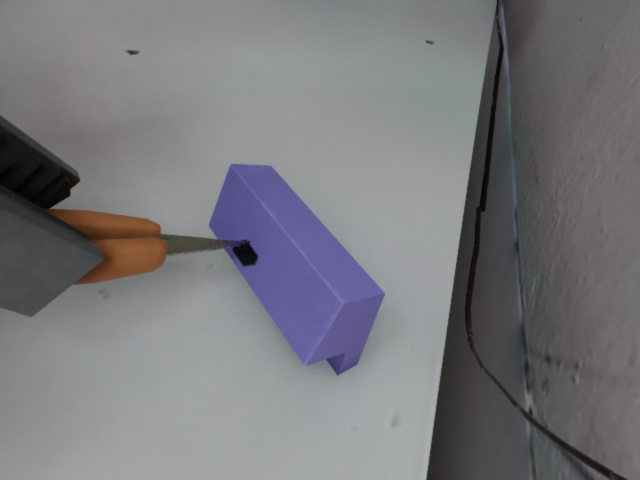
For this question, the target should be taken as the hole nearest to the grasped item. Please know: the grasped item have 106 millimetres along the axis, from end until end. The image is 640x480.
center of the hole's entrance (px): (244, 253)
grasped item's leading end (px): (249, 243)
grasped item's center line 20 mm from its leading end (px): (185, 244)
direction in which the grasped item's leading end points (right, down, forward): [0.78, -0.01, 0.62]
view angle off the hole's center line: 56.4°
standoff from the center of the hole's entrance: 2 mm
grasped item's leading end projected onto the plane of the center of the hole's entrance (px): (254, 243)

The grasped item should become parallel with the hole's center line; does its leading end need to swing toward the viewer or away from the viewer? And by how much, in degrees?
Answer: 4.5° away

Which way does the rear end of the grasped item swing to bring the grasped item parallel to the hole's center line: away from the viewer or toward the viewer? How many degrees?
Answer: 4.5° toward

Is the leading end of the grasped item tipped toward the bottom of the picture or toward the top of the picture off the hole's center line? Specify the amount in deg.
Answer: 3.8° down

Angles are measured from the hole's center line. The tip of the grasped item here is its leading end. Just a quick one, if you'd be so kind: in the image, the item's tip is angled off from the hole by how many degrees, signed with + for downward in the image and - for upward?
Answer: +3.8°

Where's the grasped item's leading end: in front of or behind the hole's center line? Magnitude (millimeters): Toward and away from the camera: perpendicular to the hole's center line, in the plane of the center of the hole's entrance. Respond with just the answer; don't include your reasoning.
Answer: 6 mm in front
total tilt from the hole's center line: 5.9°
